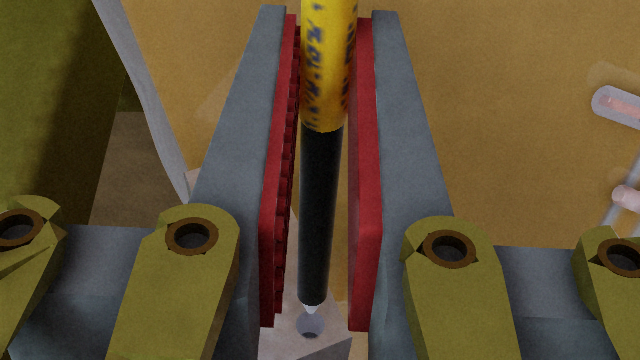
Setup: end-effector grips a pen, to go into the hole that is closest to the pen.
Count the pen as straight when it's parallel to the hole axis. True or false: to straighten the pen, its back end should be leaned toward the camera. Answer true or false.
true
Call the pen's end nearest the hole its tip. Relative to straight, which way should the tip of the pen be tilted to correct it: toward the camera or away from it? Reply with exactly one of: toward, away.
away
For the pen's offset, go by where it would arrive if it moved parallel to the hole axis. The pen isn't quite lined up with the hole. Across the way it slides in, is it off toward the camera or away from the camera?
toward
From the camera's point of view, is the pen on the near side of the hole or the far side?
The near side.
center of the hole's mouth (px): (310, 324)
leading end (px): (310, 312)
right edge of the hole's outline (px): (324, 325)
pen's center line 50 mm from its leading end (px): (315, 228)
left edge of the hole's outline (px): (295, 323)
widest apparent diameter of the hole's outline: 29 px
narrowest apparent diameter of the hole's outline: 27 px
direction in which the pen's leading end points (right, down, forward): [-0.04, 0.58, 0.81]
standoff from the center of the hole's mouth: 20.6 mm
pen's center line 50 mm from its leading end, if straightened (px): (315, 237)
